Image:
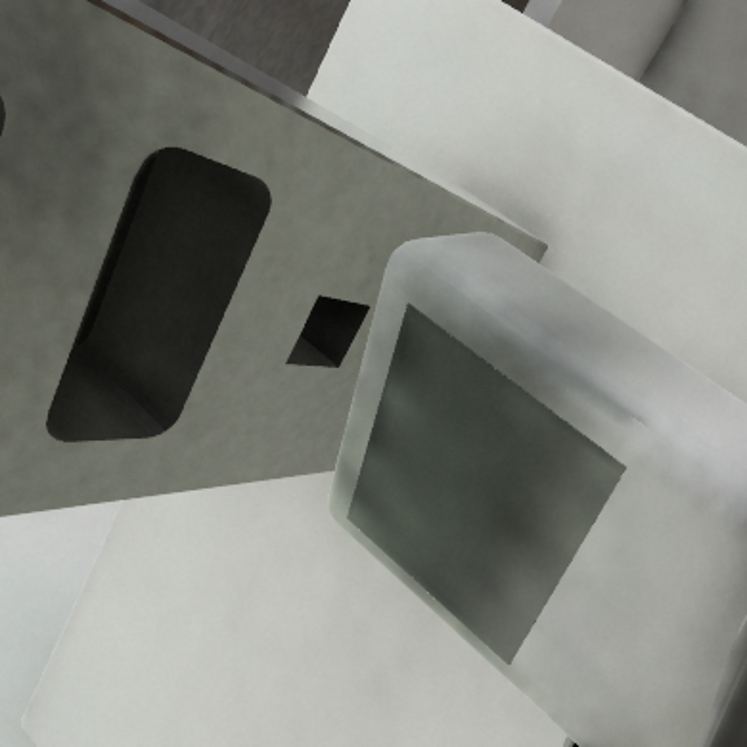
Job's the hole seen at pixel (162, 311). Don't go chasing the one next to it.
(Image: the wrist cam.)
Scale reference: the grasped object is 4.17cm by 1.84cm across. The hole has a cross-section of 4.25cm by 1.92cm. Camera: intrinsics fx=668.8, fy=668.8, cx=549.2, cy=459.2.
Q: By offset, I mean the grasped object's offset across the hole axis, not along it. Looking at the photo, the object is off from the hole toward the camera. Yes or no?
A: No
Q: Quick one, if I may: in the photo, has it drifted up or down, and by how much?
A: Up, 13.1 mm
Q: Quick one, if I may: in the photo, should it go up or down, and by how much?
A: Down, 13.1 mm
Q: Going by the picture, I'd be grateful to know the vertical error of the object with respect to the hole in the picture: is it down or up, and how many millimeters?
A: Up, 13.1 mm
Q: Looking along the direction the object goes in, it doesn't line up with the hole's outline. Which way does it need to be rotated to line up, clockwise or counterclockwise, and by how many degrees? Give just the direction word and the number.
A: clockwise 19
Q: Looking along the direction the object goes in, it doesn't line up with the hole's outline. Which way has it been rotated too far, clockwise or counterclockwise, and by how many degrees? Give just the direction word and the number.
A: counterclockwise 19
